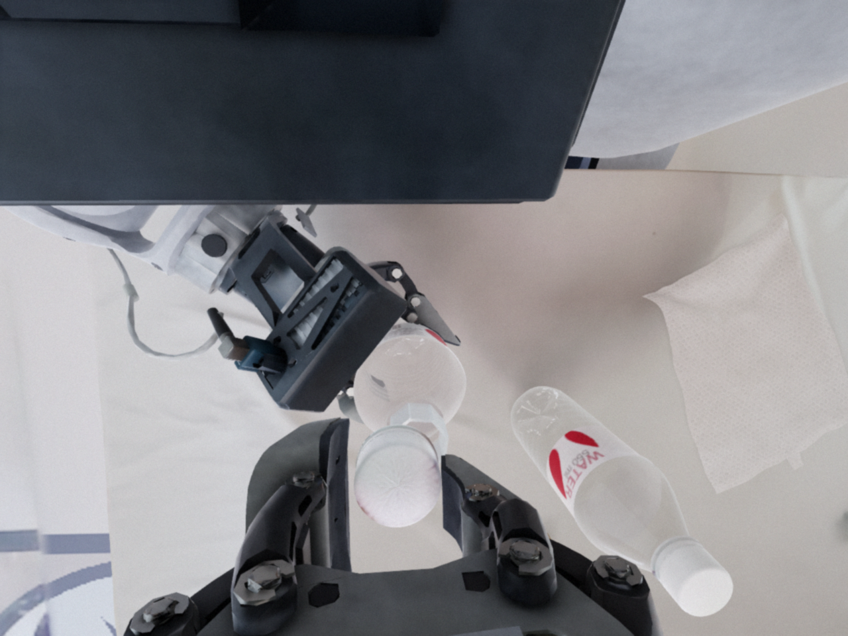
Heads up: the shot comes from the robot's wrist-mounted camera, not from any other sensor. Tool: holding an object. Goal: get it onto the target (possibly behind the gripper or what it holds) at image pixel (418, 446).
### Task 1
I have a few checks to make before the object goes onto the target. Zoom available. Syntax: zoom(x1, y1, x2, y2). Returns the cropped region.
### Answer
zoom(300, 370, 480, 550)
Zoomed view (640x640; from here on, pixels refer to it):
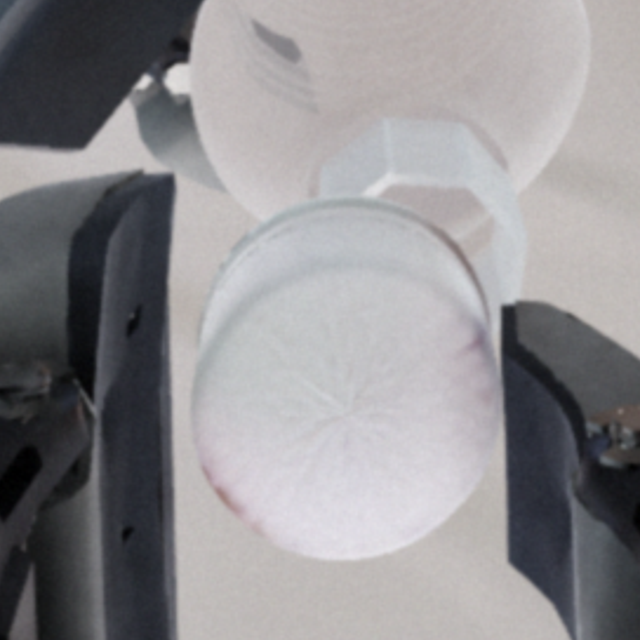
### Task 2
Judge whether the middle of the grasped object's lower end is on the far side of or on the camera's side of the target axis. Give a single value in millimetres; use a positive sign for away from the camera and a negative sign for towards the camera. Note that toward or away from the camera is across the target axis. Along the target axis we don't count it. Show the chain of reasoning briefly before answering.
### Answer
Leading end at (345, 337), target at (420, 273)
Gap along the axis ≈ 10.1 mm
Pushed straight on, it lands at (344, 291)
Its miss has a component of 10.0 px away from the camera
Scale that way ≈ 7.49 px/mm
Offset = 10.0 / 7.49 = 1.3 mm
Answer: +1.3
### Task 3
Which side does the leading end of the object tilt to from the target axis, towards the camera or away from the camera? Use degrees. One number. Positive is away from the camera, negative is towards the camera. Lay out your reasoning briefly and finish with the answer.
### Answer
Leading end at (345, 337)
10 mm back along its center line: (346, 377)
If it were straight, that would be at (346, 390)
The difference has a component of 12.0 px towards the camera
At about 8.4 px/mm, that's 12.0 / 8.4 = 1.4 mm
Its tail end leans asin(1.4 / 10) = 8° that way, so its leading end points away from the camera
Answer: +8
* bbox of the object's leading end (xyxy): [198, 194, 489, 479]
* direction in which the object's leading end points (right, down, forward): [-0.08, -0.04, 1.00]
